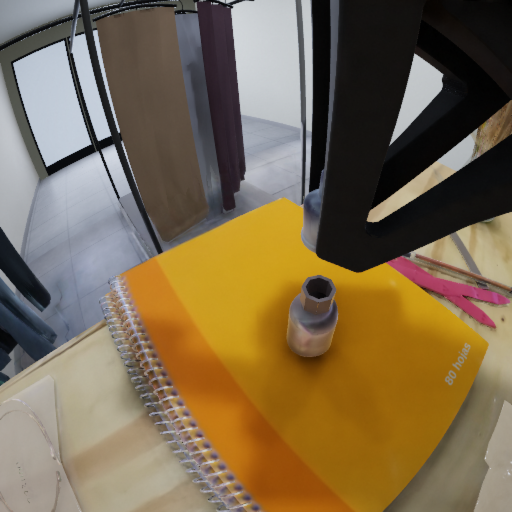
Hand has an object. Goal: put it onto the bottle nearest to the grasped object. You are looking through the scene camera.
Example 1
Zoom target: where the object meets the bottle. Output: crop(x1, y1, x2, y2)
crop(250, 200, 380, 330)
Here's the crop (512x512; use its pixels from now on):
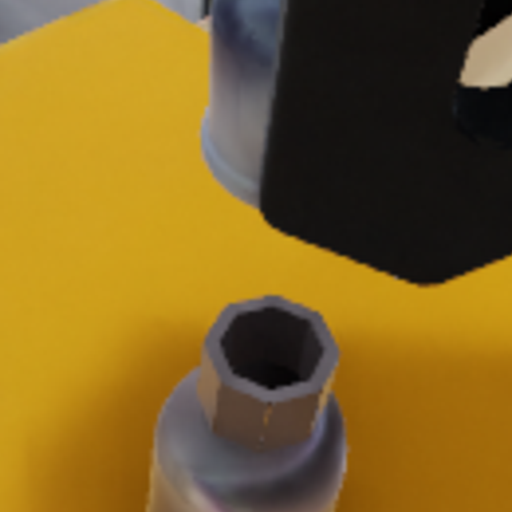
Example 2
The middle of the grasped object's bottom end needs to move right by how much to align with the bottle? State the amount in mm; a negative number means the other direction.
0
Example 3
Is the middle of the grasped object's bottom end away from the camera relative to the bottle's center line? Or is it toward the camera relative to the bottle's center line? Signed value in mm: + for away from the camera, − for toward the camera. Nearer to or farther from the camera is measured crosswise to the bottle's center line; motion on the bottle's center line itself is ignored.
0
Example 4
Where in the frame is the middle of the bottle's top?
(271, 346)
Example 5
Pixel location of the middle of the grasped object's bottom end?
(311, 146)
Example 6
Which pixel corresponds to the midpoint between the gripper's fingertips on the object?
(325, 148)
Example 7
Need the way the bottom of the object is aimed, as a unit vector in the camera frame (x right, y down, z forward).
[0.11, 0.71, 0.70]
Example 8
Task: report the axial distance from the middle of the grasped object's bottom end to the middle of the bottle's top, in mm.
24 mm
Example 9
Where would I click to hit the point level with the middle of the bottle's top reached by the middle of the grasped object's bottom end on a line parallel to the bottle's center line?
(275, 343)
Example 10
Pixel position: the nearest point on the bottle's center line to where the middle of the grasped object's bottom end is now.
(307, 149)
